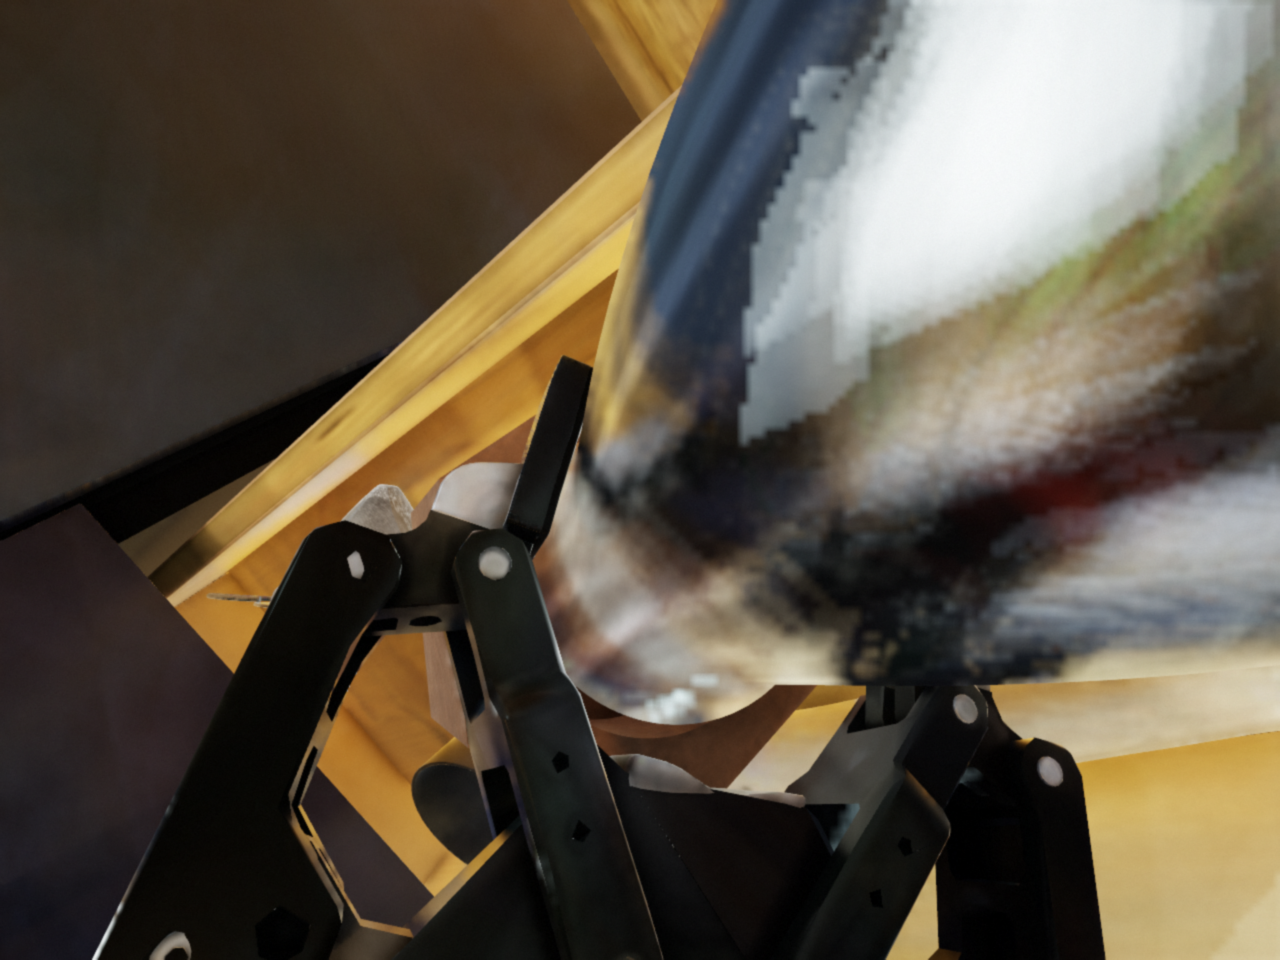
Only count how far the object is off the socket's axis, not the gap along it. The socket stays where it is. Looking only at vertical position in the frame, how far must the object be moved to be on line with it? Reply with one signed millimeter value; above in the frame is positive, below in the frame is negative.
-4.1 mm

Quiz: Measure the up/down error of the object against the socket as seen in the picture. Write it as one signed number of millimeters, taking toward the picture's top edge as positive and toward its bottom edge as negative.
+4.1 mm

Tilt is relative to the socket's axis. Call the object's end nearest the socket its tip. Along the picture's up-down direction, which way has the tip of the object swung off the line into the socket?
Downward

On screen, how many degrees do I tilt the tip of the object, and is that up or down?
12°, up

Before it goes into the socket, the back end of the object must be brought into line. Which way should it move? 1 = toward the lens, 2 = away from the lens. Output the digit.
2

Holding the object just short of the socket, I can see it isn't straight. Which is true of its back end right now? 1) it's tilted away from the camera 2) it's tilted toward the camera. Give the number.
2

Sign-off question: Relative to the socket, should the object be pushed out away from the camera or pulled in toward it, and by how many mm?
Out away from the camera, 0.7 mm
